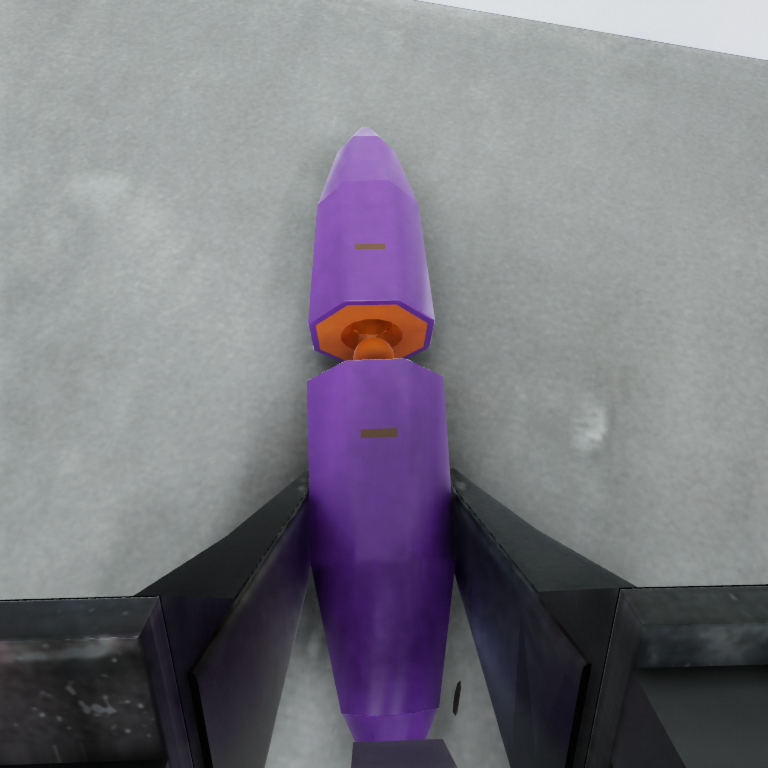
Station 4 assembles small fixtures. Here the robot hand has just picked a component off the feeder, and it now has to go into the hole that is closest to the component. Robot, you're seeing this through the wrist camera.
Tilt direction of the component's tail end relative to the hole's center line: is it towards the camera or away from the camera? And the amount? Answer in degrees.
away, 1 degree

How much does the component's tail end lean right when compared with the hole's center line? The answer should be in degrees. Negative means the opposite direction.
1

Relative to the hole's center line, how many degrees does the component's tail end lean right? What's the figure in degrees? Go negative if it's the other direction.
1

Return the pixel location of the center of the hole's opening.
(371, 336)

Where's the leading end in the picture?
(373, 340)

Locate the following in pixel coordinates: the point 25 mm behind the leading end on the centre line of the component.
(376, 425)

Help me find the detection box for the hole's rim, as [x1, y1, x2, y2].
[342, 319, 401, 350]

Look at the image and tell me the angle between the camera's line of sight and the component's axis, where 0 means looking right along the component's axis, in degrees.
60 degrees

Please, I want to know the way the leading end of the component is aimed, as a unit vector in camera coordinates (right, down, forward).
[-0.05, -0.90, 0.43]

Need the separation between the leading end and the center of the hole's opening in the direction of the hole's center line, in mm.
2.5 mm

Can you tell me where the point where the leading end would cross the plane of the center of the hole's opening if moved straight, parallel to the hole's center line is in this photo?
(372, 332)
